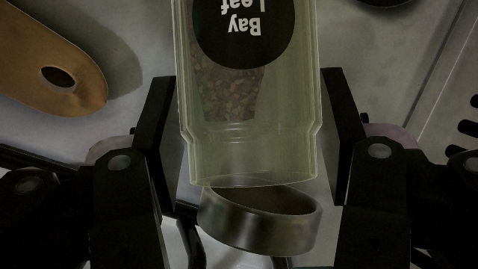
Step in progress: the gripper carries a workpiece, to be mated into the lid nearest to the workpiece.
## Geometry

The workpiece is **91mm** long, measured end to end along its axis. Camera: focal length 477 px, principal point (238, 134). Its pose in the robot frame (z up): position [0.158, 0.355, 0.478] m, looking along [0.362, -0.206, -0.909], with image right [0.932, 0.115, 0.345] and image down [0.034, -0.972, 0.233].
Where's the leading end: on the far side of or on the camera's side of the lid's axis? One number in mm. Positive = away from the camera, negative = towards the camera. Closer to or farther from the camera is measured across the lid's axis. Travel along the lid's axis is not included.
-26.3

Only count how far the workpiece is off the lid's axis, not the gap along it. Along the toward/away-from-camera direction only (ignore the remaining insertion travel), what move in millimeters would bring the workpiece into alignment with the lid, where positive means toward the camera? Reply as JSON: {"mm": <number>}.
{"mm": -26.3}

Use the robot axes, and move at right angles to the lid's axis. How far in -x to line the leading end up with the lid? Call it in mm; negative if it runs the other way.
-15.4

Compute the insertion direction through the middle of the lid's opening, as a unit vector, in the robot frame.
[-0.09, -1.00, 0.00]

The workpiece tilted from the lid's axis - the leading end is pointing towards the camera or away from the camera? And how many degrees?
Towards, 7.3 degrees

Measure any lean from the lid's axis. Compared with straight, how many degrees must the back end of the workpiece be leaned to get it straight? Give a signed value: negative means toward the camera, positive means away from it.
-7.3°

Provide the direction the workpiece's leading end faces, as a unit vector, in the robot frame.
[0.10, -0.97, 0.23]

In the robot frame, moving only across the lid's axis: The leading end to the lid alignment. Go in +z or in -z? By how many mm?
-z, 21.7 mm
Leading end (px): (253, 178)
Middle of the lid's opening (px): (263, 193)
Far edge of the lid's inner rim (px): (265, 180)
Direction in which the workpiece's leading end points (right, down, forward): [0.06, 1.00, 0.02]
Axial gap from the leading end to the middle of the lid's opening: 11.3 mm
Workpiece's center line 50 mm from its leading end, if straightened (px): (289, 10)
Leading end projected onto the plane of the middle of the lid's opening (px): (245, 214)
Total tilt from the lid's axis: 17.2 degrees
